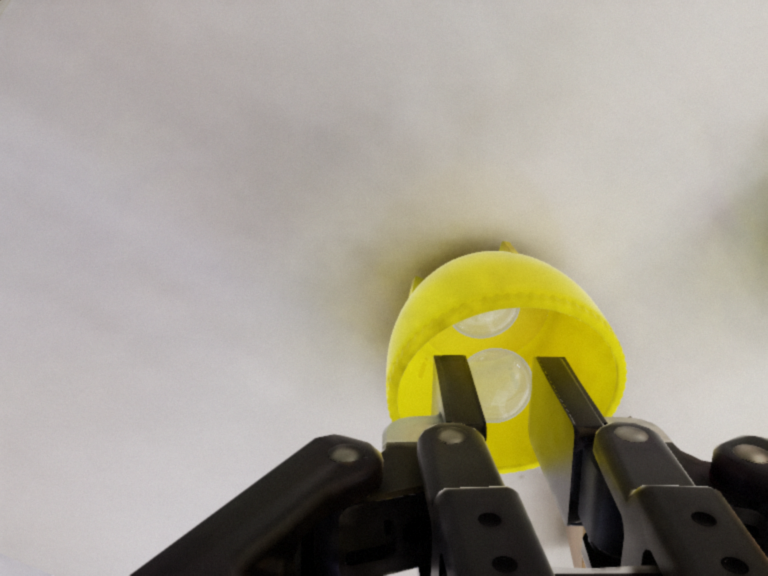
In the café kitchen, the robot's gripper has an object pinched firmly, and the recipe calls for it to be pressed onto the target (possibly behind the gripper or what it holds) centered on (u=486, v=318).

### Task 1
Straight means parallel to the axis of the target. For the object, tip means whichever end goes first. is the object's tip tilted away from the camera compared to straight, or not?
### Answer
yes
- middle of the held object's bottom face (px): (491,380)
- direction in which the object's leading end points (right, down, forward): [-0.02, -0.45, 0.89]
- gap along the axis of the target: 22.6 mm
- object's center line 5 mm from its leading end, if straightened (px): (495,394)
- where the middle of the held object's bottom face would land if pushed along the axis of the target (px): (476,322)
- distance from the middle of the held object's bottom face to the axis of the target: 2.8 mm
